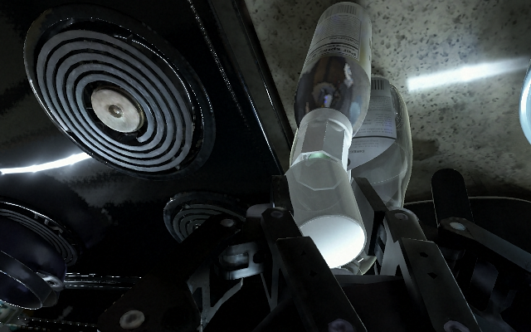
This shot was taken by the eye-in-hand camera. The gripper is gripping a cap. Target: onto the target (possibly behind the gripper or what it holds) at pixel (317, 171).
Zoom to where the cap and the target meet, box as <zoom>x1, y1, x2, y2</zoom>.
<zoom>190, 110, 380, 300</zoom>
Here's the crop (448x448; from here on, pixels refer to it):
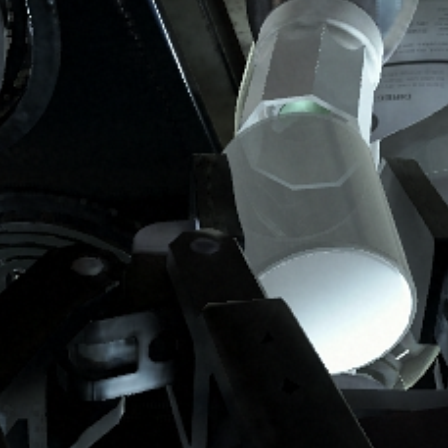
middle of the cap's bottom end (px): (293, 180)
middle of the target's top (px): (301, 144)
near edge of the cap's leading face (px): (302, 111)
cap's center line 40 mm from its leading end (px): (324, 313)
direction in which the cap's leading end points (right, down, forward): [-0.02, -0.55, 0.84]
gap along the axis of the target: 10 mm
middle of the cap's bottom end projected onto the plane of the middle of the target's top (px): (299, 149)
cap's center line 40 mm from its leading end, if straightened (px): (266, 331)

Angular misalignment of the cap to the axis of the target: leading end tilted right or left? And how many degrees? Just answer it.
left, 14.0°

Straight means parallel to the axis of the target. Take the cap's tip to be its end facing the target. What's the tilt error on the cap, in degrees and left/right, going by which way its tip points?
14.0° left

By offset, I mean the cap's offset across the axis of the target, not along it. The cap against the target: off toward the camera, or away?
away

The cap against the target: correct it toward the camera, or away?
toward the camera

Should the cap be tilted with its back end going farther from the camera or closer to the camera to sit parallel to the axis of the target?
farther

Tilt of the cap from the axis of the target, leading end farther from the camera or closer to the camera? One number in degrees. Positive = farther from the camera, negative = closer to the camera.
10.1
